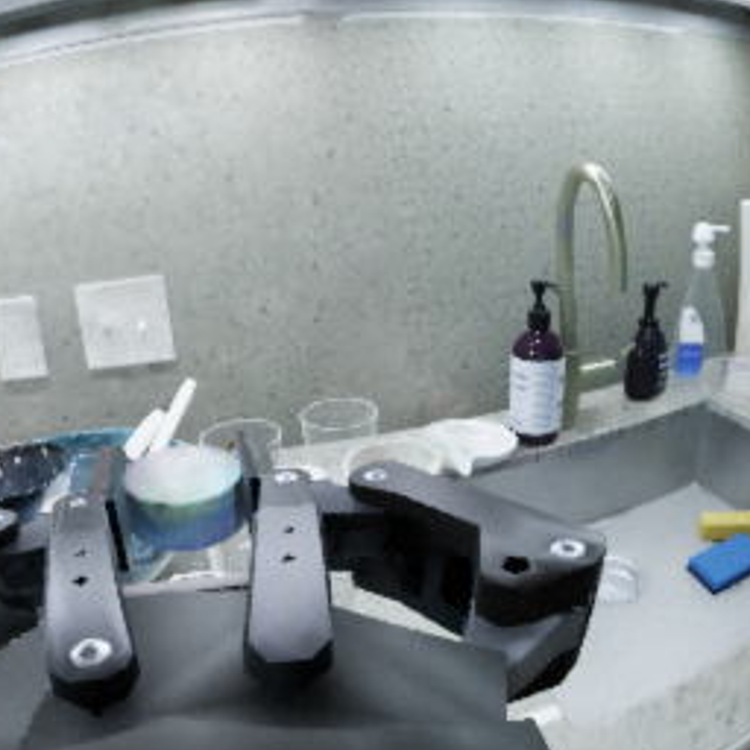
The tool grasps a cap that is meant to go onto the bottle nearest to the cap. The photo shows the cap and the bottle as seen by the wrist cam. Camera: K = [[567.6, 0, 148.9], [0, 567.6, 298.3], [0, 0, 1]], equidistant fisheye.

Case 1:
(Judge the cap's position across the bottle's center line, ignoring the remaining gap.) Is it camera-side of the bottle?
No.
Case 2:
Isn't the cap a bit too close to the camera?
No
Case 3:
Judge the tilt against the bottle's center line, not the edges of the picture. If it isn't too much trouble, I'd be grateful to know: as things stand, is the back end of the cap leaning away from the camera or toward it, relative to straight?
Toward
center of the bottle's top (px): (198, 600)
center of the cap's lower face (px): (188, 516)
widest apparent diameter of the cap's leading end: 119 px
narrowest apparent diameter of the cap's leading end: 66 px
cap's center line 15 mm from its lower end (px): (183, 471)
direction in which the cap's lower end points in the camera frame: [0.13, 0.97, 0.22]
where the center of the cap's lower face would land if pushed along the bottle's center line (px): (195, 568)
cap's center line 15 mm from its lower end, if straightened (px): (181, 470)
